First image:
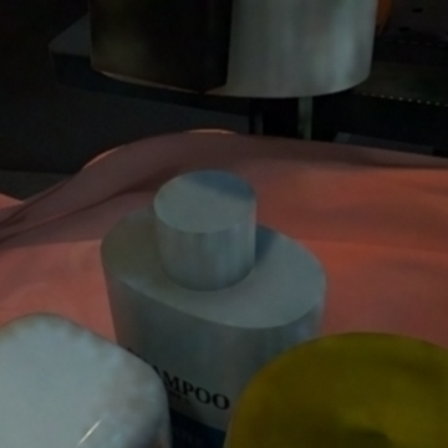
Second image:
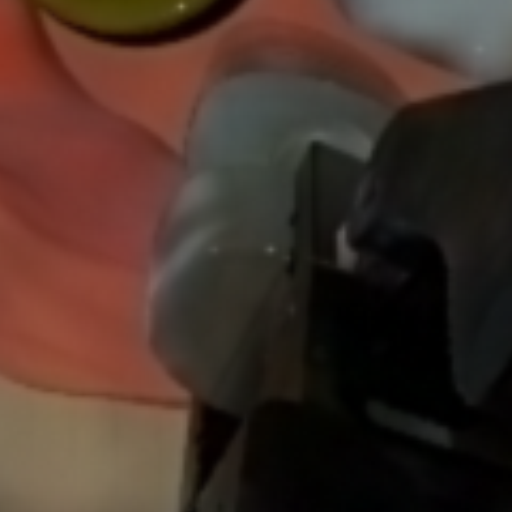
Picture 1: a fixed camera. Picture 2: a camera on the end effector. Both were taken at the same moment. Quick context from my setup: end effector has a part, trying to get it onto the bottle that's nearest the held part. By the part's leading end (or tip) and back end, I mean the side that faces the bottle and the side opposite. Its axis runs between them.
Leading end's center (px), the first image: (223, 69)
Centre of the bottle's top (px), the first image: (204, 199)
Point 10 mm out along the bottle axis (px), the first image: (201, 152)
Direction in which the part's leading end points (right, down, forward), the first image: [0.07, 0.86, 0.50]
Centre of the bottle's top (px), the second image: (328, 190)
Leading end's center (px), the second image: (317, 274)
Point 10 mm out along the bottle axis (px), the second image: (332, 205)
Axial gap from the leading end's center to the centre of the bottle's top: 21 mm
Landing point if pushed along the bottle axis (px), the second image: (310, 235)
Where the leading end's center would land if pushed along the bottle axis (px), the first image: (226, 177)
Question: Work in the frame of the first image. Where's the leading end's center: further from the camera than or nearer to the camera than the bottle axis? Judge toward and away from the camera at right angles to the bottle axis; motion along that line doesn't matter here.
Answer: Further
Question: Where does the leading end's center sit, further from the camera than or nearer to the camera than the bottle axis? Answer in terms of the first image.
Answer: Further
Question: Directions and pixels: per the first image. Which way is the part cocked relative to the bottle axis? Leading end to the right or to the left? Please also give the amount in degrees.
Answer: 2.4° left
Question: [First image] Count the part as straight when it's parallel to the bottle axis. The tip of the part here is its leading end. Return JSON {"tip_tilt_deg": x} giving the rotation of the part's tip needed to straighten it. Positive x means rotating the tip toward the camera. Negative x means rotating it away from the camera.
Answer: {"tip_tilt_deg": -15.0}
